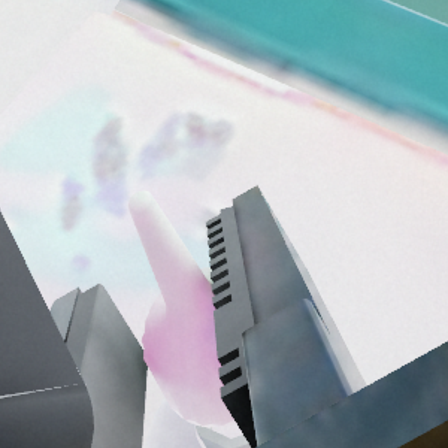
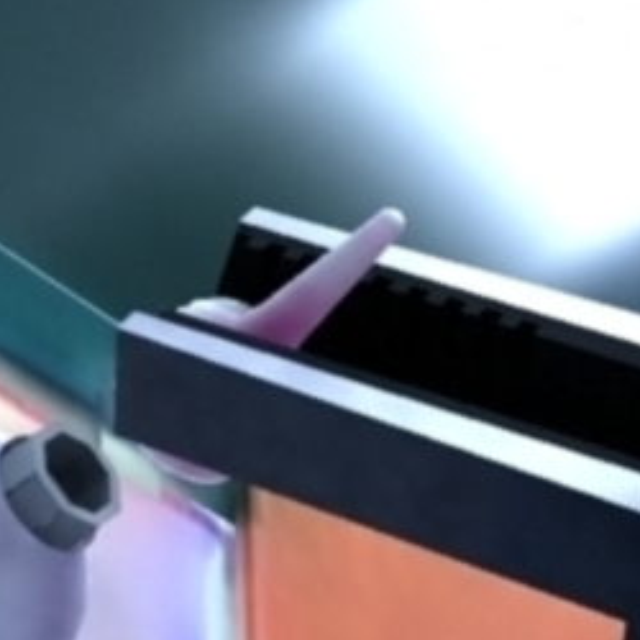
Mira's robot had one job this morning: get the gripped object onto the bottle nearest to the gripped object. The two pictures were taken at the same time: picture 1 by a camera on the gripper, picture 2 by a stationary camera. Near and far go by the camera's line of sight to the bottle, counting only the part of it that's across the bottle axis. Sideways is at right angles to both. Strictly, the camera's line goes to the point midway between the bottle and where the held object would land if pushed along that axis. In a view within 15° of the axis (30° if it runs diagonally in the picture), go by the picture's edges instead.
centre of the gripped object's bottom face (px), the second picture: [177, 420]
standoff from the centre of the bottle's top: 13 mm
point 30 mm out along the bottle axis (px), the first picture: [181, 300]
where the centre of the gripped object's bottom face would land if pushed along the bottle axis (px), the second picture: [90, 480]
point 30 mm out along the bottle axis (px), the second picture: [279, 332]

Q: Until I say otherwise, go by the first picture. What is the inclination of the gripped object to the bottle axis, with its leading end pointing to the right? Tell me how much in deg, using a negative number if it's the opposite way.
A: 0.6

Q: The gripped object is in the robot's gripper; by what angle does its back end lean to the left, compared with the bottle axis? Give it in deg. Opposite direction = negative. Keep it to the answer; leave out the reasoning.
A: 0.6

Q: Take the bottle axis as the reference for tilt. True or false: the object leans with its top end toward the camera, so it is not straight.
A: False

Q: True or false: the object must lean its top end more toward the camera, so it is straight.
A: True
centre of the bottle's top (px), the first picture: [234, 403]
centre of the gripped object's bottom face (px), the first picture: [225, 368]
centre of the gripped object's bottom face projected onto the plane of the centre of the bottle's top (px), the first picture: [246, 409]
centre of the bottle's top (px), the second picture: [77, 473]
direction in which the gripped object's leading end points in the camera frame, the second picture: [-0.67, 0.55, 0.50]
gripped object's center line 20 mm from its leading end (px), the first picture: [177, 279]

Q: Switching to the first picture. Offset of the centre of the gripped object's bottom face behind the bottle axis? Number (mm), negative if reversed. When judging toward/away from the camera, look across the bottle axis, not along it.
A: -2

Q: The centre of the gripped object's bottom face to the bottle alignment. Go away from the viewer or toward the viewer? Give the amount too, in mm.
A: 2 mm away
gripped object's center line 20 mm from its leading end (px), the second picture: [297, 307]
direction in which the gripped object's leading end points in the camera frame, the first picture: [0.28, 0.65, 0.70]

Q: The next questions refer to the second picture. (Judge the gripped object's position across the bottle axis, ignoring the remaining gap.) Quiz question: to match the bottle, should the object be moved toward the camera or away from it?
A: Toward it
